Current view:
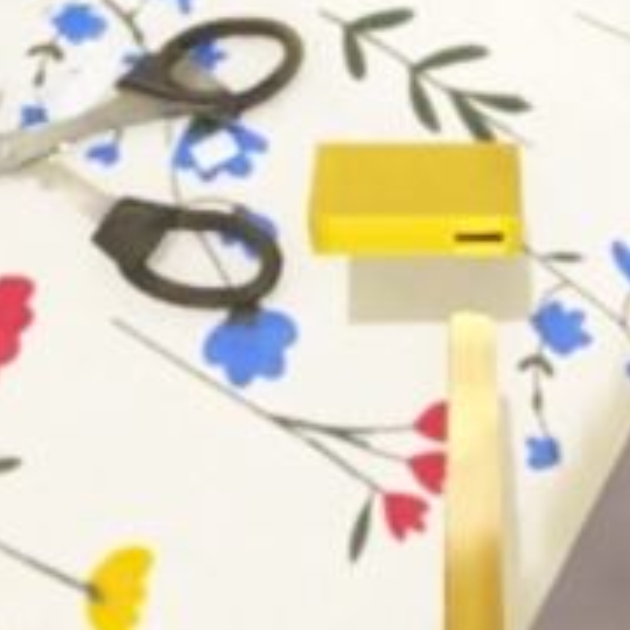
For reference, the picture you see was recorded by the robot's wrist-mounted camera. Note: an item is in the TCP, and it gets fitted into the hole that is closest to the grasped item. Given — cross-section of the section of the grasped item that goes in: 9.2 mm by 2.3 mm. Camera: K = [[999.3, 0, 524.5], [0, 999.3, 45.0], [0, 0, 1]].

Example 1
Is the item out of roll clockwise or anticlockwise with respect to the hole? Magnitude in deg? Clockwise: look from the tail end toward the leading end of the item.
Hard to tell from this view: probably between 14 degrees clockwise and 18 degrees anticlockwise. A closer look or another angle would help.
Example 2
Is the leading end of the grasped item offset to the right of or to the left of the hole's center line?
left
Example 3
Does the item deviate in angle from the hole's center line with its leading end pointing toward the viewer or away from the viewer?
away
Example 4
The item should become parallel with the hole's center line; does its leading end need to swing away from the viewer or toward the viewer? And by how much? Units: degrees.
8 degrees toward
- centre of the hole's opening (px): (480, 237)
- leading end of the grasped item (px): (471, 317)
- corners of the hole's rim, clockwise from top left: (455, 232), (505, 232), (504, 242), (455, 243)
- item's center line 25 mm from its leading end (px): (472, 424)
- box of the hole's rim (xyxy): [455, 232, 505, 243]
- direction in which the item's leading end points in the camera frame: [-0.05, -0.56, 0.83]
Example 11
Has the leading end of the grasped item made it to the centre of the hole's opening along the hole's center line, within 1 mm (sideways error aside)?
no
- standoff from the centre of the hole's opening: 18 mm
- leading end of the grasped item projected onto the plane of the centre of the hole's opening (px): (470, 245)
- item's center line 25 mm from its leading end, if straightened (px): (473, 434)
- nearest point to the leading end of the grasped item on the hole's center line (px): (482, 309)
